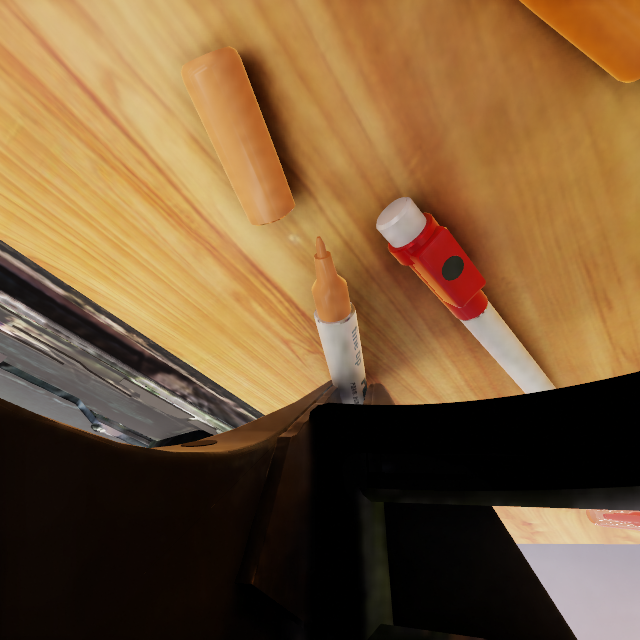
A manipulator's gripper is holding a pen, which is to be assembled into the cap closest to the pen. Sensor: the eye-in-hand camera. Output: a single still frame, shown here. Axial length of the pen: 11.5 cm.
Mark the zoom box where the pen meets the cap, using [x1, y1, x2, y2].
[170, 130, 400, 360]
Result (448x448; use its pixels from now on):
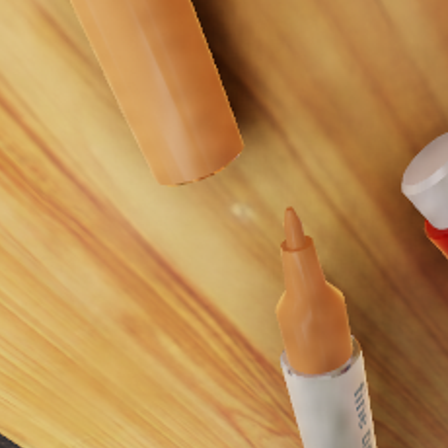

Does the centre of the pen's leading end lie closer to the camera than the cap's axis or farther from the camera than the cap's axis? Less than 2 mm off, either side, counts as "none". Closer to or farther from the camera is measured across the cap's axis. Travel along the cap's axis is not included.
Closer

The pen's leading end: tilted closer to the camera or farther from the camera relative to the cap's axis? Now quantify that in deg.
0 degrees

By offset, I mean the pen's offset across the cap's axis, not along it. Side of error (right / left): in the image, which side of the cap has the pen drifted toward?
Right

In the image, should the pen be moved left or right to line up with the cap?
Left

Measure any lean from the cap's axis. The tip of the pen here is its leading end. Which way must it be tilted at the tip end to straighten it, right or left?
left
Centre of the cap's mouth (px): (199, 163)
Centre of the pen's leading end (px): (289, 209)
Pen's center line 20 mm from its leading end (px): (315, 331)
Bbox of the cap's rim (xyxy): [161, 143, 238, 184]
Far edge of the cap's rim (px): (196, 149)
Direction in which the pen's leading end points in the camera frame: [-0.19, -0.74, -0.65]
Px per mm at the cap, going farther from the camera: 2.6
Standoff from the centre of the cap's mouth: 6.7 mm
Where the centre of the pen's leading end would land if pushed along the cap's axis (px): (272, 159)
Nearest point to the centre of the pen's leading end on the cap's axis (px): (218, 208)
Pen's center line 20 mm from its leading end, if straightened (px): (328, 327)
